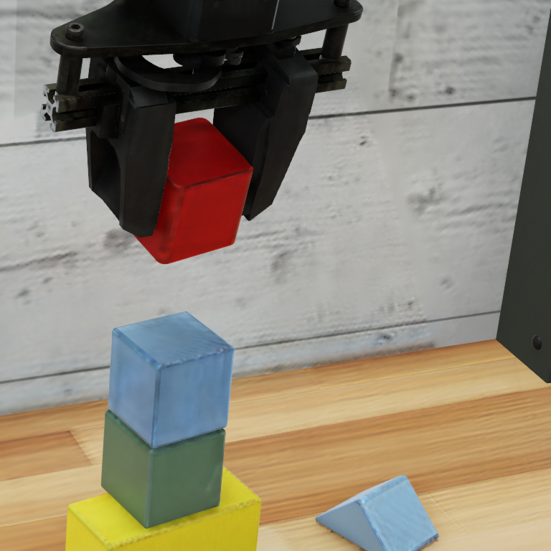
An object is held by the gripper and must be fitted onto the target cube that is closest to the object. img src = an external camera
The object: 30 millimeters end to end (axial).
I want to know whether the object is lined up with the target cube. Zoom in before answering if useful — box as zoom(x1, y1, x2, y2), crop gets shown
zoom(0, 100, 330, 430)
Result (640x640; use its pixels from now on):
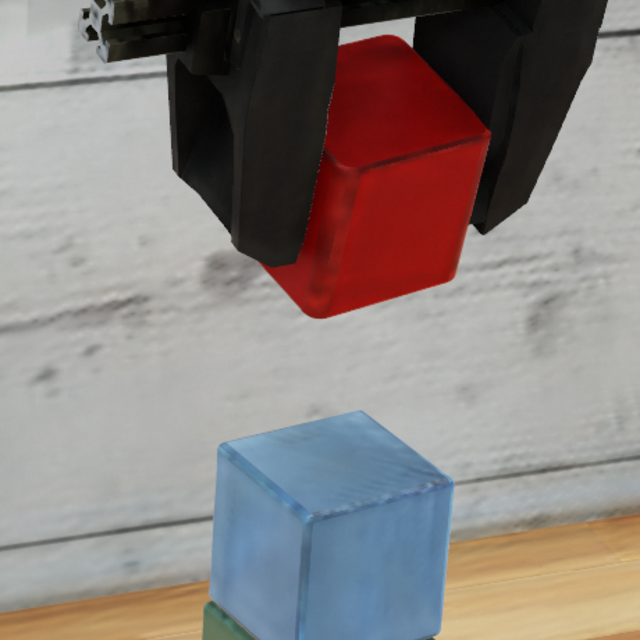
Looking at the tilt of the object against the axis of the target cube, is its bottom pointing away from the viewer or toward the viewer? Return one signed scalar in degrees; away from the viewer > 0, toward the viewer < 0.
13.5
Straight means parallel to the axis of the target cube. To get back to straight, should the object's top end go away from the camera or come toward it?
Away
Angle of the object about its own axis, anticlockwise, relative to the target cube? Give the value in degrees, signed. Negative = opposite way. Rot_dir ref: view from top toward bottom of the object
2.7
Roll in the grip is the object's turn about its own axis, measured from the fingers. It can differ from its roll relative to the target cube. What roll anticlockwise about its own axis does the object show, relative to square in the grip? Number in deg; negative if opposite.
5.8
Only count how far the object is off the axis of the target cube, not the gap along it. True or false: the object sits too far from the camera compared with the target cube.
True
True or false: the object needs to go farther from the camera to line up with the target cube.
False
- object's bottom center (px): (337, 248)
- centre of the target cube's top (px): (336, 460)
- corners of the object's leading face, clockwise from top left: (212, 215), (363, 175), (462, 281), (310, 325)
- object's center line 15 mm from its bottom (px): (354, 175)
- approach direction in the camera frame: [-0.09, 0.89, 0.44]
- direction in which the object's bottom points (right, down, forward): [-0.21, 0.75, 0.62]
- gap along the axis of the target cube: 36 mm
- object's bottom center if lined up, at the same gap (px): (350, 260)
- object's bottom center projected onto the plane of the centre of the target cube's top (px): (323, 447)
